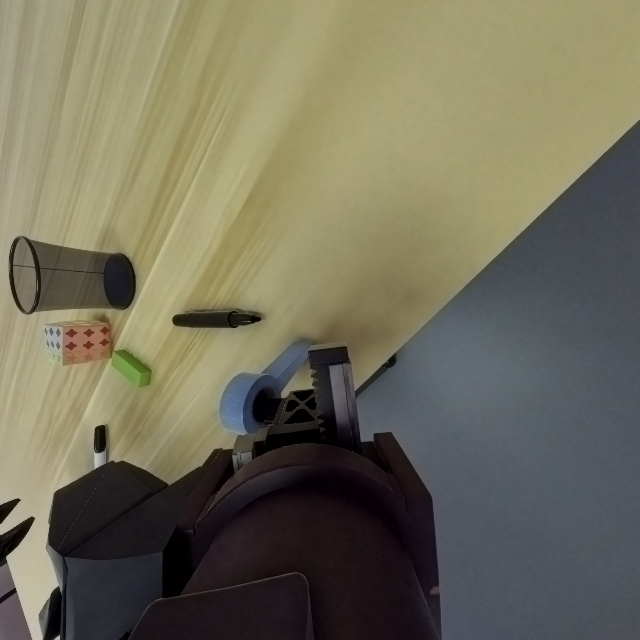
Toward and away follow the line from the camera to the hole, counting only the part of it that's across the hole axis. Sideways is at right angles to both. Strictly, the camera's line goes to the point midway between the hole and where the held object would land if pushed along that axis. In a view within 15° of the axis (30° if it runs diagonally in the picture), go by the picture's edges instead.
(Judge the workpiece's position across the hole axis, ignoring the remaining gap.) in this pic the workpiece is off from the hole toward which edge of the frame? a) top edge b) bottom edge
b
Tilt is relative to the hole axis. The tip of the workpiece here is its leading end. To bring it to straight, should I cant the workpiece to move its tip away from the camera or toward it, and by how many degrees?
Tip away from the camera, 3.8°
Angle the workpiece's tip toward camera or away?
away
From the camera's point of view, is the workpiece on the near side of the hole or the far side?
The far side.
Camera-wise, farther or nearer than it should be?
Farther
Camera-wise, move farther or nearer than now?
Nearer
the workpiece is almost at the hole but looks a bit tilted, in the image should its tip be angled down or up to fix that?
its tip should be angled up.
